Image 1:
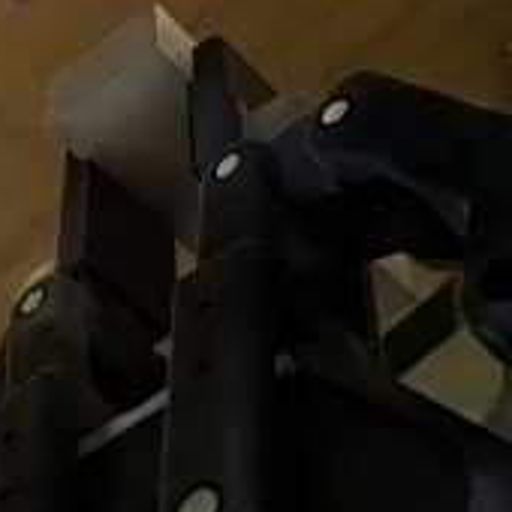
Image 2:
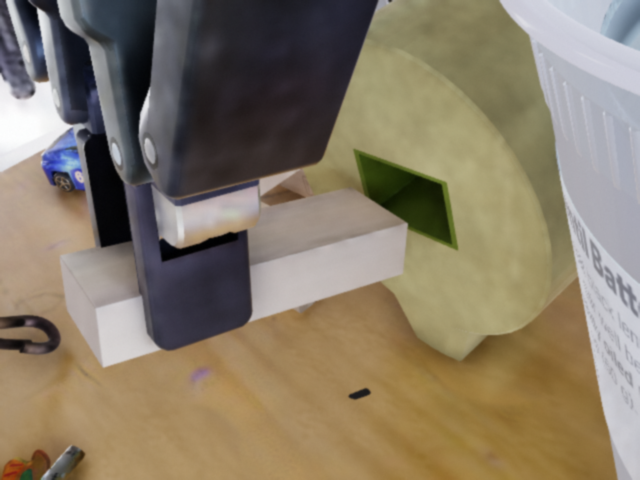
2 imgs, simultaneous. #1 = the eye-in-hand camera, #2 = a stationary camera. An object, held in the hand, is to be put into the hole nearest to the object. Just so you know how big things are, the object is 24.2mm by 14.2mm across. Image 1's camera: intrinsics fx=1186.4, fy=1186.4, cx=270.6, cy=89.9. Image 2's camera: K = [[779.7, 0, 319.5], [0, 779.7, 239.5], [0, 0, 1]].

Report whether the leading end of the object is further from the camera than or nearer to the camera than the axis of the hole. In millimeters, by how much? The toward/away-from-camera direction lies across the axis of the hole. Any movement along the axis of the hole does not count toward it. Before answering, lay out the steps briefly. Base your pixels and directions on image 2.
Image 2: leading end at (376, 229), hole at (404, 198)
Image 1: leading end at (361, 305), hole at (400, 348)
Let g be the gap along the axis, d the offset away from image 2's camera, and s the offset downward in image 2
s ≈ 1.8 mm
In image 2 it looks 10.3 mm out along the axis: 0.85 g + 0.53 d = 10.3
In image 1 it looks -1.1 mm across the axis (down is positive): -0.94 d + 0.34 s = -1.1
Solving: g = 11.0 mm, d = 1.8 mm
Answer: Further, 1.8 mm

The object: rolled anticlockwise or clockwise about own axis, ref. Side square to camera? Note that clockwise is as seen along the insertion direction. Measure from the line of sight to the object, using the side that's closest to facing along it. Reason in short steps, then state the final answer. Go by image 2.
Across its leading end, its midline runs from (374, 253) to (378, 203)
Square to the camera, that would run from (384, 256) to (369, 202)
So it's rolled about 33° clockwise
Answer: Clockwise

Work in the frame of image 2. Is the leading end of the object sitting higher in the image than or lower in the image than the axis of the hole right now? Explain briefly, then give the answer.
Leading end at (376, 229), hole at (404, 198)
Gap along the axis ≈ 11.0 mm
Pushed straight in, it lands at (405, 206)
Its miss has a component of 6.9 px toward the bottom of the picture
Scale that way ≈ 3.86 px/mm
Offset = 6.9 / 3.86 = 1.8 mm
Answer: Lower

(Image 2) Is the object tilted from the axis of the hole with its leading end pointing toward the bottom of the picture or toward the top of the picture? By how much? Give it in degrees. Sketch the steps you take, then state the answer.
Leading end at (376, 229)
50 mm back along its center line: (195, 278)
If it were straight, that would be at (225, 348)
The difference has a component of 72.6 px toward the top of the picture
At about 4.44 px/mm, that's 72.6 / 4.44 = 16.4 mm
Its rear end leans asin(16.4 / 50) = 19° that way, so its leading end points toward the bottom of the picture
Answer: Down, 19°
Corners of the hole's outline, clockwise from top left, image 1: (350, 364), (451, 279), (456, 329), (347, 419)
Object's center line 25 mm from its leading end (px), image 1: (285, 234)
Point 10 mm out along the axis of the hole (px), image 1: (364, 315)
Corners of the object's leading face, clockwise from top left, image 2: (351, 186), (408, 222), (403, 274), (348, 234)
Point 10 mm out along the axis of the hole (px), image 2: (377, 219)
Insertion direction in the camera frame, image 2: [0.72, -0.55, 0.42]
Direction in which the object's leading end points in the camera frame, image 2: [0.84, -0.23, 0.49]
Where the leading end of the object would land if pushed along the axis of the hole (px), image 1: (400, 340)

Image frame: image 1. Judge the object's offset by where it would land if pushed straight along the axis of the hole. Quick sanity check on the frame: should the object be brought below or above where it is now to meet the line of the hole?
Below

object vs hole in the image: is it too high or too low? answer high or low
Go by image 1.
high
